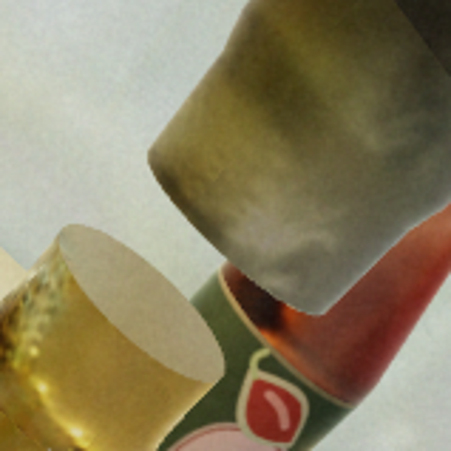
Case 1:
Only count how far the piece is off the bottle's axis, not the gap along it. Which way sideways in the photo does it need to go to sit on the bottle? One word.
left
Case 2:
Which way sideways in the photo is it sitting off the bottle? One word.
right
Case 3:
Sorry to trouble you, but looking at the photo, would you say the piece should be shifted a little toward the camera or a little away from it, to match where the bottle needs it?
toward
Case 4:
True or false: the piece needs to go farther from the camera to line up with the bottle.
False
